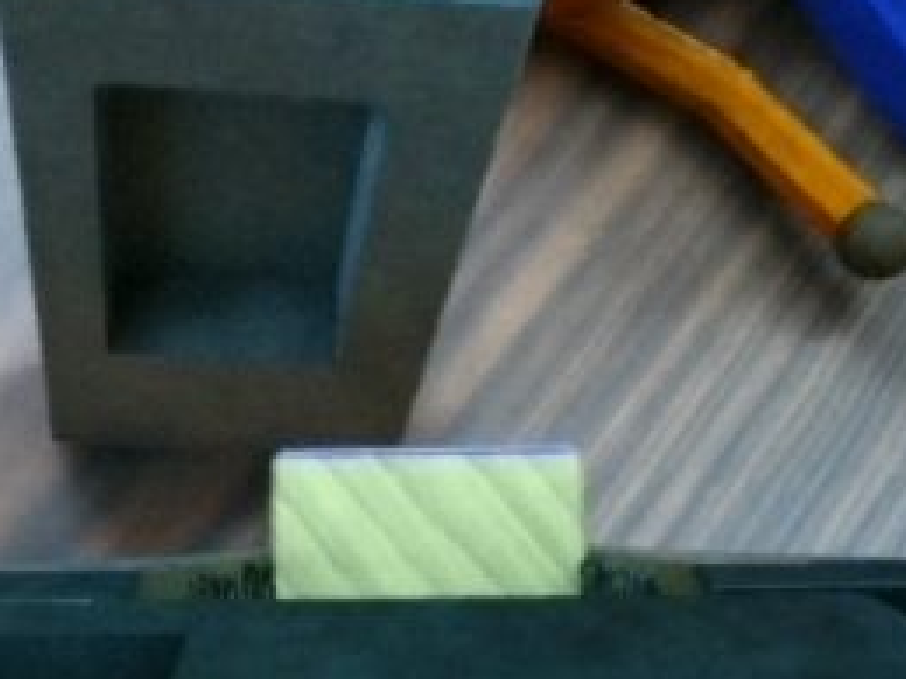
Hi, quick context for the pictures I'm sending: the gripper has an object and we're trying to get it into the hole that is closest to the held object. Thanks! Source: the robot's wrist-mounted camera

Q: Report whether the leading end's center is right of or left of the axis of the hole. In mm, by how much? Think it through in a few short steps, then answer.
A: Leading end at (432, 517), hole at (230, 243)
Gap along the axis ≈ 32.6 mm
Pushed straight in, it lands at (429, 279)
Its miss has a component of 199.3 px right
Scale that way ≈ 7.78 px/mm
Offset = 199.3 / 7.78 = 25.6 mm
Final answer: right, 25.6 mm
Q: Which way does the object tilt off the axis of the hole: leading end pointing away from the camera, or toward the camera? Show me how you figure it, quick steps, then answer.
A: If it were straight, the object would be seen about 69° from end-on
It's seen about 77° from end-on
Its tail end leans 77 - 69 = 8° away from the camera, so its leading end points toward the camera
Final answer: toward
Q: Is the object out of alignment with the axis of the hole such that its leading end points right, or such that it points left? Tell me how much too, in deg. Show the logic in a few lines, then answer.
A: Leading end at (432, 517)
10 mm back along its center line: (434, 602)
If it were straight, that would be at (434, 599)
The difference has a component of 1.5 px right
At about 8.6 px/mm, that's 1.5 / 8.6 = 0.2 mm
Its tail end leans asin(0.2 / 10) = 1° that way, so its leading end points left
Final answer: left, 1°
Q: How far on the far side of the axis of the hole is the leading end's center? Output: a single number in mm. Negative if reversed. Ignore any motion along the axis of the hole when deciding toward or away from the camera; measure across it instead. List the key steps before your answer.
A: Leading end at (432, 517), hole at (230, 243)
Gap along the axis ≈ 32.6 mm
Pushed straight in, it lands at (429, 279)
Its miss has a component of 30.9 px away from the camera
Scale that way ≈ 3.94 px/mm
Offset = 30.9 / 3.94 = 7.8 mm
Final answer: 7.8
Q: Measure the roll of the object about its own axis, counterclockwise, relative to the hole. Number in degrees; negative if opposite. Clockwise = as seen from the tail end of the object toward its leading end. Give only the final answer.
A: 10
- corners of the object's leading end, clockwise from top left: (270, 448), (581, 442), (553, 568), (324, 571)
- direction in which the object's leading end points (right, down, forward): [0.00, -0.91, 0.42]
